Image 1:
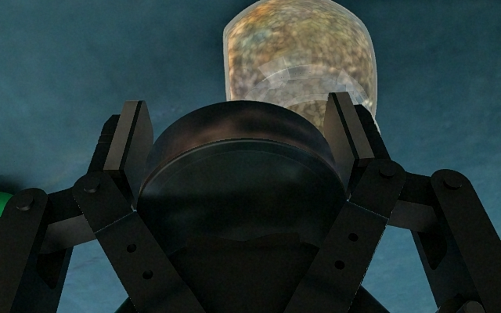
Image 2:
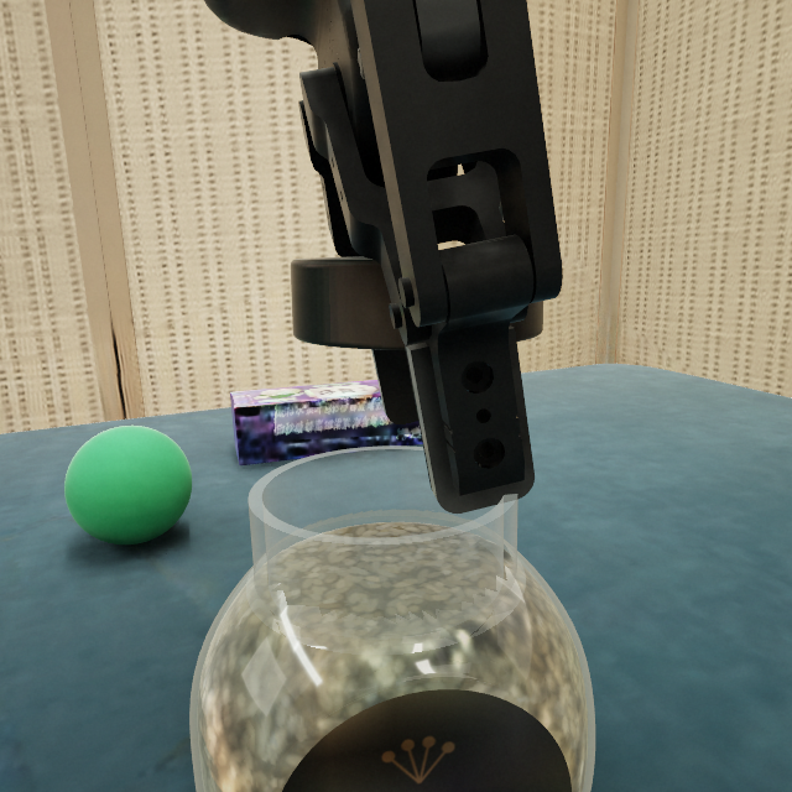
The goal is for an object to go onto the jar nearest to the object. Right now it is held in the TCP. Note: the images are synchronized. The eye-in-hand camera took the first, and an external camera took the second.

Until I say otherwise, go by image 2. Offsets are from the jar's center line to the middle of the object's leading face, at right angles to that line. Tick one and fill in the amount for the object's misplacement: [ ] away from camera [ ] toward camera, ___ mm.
Away from camera, 33.0 mm

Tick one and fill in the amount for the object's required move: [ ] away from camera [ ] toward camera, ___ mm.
Toward camera, 33.0 mm

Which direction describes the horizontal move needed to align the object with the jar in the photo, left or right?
Left

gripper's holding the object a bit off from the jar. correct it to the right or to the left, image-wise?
to the left

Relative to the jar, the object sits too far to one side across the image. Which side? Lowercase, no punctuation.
right
